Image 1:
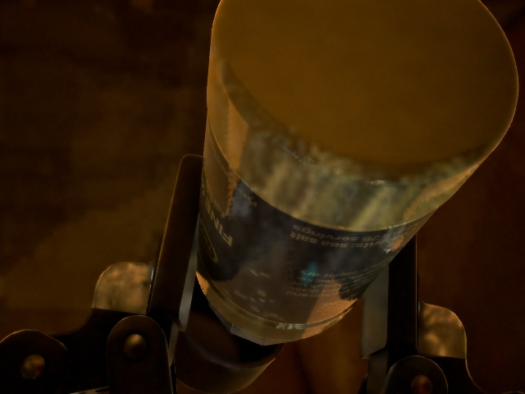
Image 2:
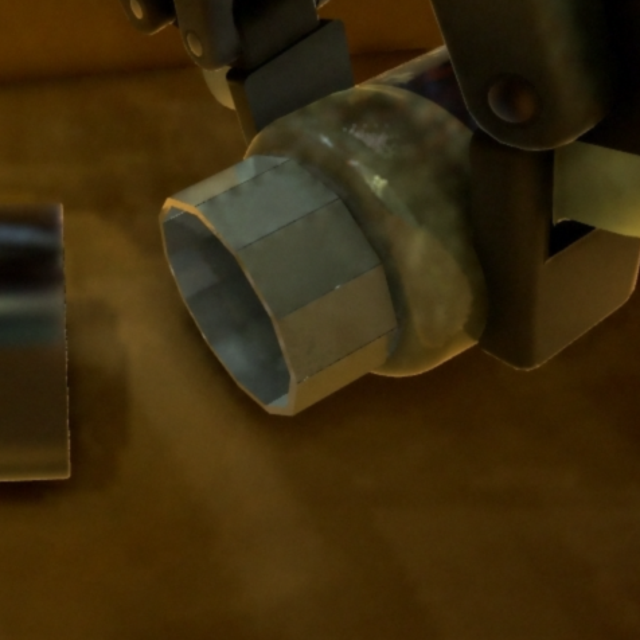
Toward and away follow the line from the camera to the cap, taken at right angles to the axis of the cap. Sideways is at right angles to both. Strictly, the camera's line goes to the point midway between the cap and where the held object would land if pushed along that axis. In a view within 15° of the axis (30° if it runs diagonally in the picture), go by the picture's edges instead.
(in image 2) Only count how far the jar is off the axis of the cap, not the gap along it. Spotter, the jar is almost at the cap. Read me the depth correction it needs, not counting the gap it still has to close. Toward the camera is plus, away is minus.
-4.8 mm

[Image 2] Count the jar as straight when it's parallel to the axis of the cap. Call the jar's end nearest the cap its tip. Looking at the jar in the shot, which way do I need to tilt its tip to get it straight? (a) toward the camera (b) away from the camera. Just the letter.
b

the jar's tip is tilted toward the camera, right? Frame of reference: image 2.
yes

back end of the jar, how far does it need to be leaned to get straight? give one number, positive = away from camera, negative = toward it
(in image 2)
-3°

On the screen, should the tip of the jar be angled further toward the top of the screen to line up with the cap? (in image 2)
Yes

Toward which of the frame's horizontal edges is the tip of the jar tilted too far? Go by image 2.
Toward the bottom edge

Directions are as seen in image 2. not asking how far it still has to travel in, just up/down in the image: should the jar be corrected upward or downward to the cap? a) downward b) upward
a

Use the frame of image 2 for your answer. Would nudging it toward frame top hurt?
Yes
